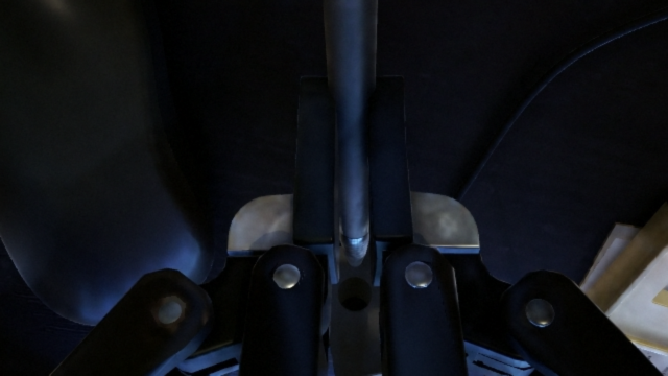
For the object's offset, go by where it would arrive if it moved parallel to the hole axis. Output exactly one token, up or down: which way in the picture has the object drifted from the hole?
up
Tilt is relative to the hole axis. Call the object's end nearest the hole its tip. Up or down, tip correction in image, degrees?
Up 12°
